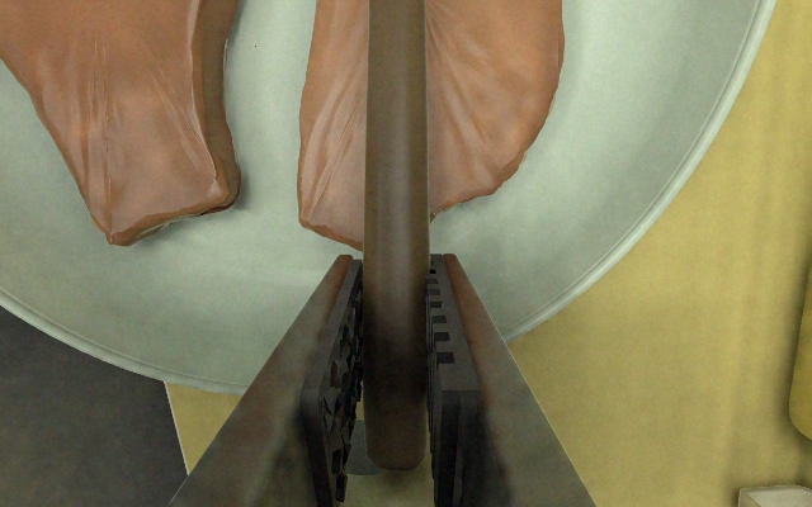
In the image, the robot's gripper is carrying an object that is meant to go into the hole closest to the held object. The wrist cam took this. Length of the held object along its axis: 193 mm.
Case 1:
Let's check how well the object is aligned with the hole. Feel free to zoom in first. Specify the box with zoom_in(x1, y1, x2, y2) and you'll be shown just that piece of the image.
zoom_in(250, 147, 610, 507)
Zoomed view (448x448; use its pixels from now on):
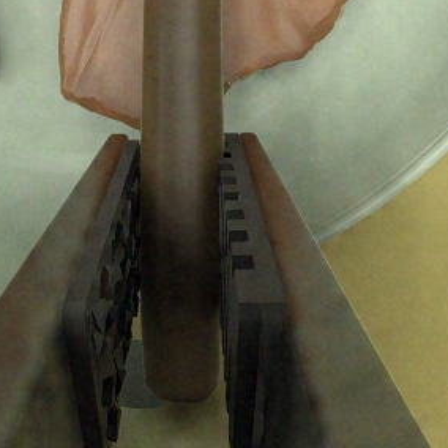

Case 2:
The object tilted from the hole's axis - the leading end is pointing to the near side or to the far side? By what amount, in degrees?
near side, 5.2°

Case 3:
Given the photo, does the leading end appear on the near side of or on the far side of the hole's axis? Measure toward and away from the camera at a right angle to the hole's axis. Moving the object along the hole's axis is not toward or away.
near side

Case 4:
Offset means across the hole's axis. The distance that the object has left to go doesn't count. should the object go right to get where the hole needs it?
no
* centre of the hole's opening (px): (137, 370)
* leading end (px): (182, 389)
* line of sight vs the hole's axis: 47.7°
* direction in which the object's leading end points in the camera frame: [0.00, 1.00, 0.10]

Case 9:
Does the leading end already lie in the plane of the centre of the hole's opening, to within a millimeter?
yes
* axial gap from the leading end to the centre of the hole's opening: 0.5 mm
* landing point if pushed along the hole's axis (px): (182, 392)
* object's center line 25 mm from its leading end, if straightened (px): (184, 255)
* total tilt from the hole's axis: 5.2°
